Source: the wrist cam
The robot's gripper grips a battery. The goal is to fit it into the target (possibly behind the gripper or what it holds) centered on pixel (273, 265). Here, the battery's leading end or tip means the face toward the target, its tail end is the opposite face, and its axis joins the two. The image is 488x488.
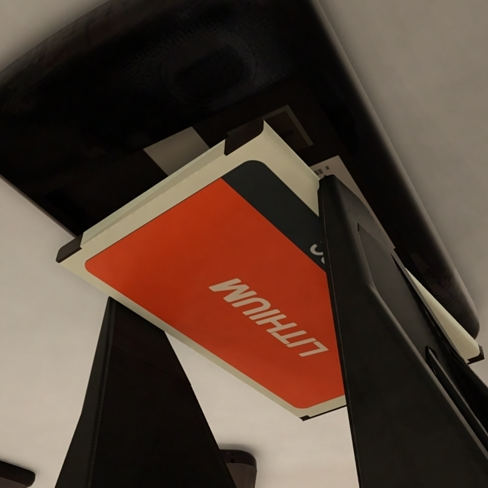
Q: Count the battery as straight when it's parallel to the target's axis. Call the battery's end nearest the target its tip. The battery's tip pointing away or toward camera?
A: away

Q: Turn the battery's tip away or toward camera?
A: toward

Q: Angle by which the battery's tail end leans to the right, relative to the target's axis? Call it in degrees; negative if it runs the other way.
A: -3.0

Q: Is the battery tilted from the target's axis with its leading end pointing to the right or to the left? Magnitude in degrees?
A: 3.0° right

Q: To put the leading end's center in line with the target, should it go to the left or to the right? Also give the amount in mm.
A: 3 mm left

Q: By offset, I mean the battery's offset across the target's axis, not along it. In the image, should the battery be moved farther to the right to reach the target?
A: No

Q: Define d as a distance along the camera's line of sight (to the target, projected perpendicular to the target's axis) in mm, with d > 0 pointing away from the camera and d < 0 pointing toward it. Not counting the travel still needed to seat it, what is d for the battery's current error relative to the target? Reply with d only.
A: 5

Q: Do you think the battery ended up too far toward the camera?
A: No

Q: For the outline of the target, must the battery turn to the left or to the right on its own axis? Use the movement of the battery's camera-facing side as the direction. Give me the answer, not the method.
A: right

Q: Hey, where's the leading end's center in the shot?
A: [287, 301]

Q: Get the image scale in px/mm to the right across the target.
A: 4.4

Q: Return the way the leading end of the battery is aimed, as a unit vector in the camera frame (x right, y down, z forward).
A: [0.03, -0.79, 0.62]

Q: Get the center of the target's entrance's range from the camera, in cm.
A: 15.2 cm

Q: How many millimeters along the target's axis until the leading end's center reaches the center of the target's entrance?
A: 7 mm

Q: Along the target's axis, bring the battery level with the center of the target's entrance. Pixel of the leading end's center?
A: [285, 276]
